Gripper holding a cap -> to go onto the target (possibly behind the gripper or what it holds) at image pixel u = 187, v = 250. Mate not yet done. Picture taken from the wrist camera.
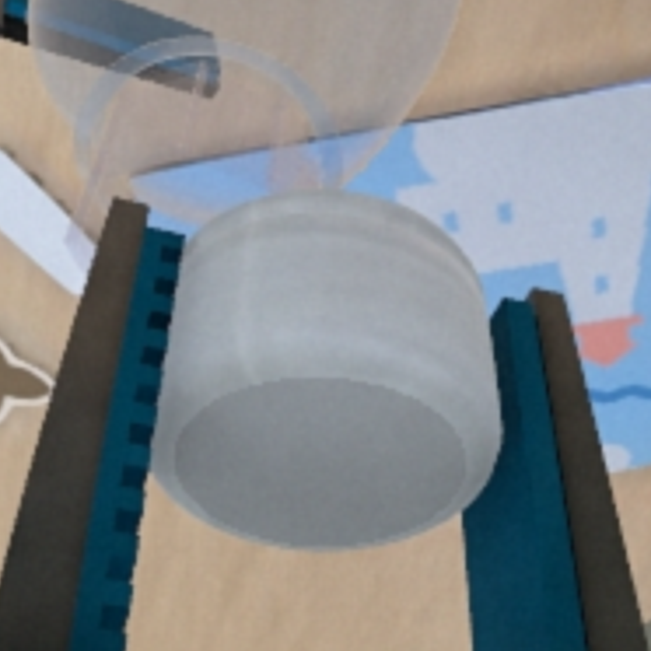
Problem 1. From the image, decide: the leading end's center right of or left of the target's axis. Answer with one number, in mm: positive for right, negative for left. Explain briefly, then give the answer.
Leading end at (323, 298), target at (187, 250)
Gap along the axis ≈ 7.6 mm
Pushed straight on, it lands at (324, 251)
Its miss has a component of 136.8 px right
Scale that way ≈ 9.19 px/mm
Offset = 136.8 / 9.19 = 14.9 mm
Answer: 14.9
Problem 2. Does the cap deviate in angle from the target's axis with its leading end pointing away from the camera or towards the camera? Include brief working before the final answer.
If it were straight, the cap would be seen about 42° from end-on
It's seen about 45° from end-on
Its back end leans 45 - 42 = 3° away from the camera, so its leading end points towards the camera
Answer: Towards
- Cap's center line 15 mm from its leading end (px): (320, 412)
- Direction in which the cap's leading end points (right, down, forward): [-0.04, -0.59, 0.81]
